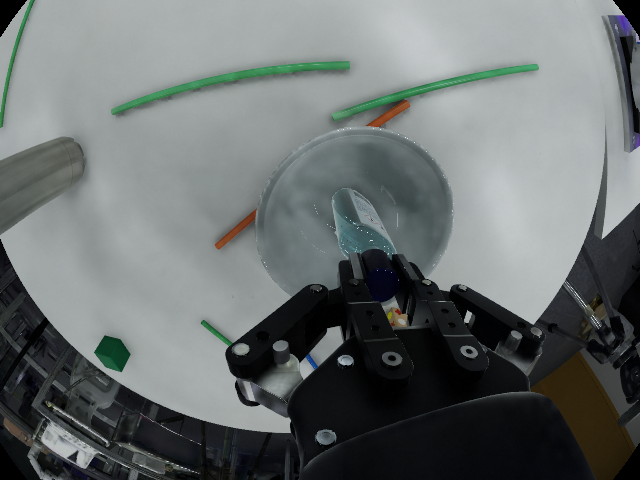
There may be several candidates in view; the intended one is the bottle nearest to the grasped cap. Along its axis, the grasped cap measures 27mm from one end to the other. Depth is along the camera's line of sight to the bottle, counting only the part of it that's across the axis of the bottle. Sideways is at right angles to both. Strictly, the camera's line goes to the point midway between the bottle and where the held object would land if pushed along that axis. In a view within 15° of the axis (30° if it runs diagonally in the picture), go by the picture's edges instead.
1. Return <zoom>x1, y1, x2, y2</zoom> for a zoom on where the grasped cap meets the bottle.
<zoom>290, 210, 390, 310</zoom>
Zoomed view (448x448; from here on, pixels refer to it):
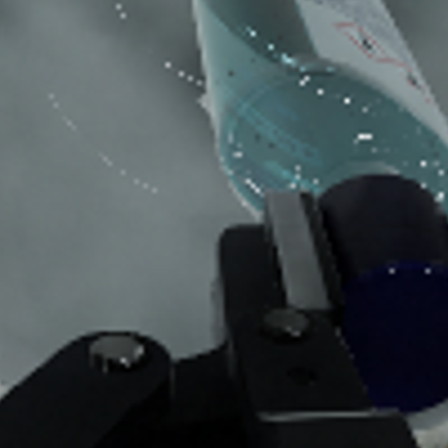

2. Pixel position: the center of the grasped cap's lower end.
[371, 243]

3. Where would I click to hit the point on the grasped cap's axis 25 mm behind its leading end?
[401, 339]

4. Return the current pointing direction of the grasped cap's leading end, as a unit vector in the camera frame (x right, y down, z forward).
[0.02, -0.42, 0.91]

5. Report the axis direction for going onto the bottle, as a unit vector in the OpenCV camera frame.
[-0.03, -0.48, 0.87]

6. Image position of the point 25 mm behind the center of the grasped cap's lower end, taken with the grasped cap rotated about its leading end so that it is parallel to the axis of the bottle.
[407, 350]

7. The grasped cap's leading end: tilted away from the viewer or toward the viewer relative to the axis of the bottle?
Away

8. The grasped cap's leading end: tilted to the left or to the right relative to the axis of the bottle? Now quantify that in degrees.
Right, 0.7°
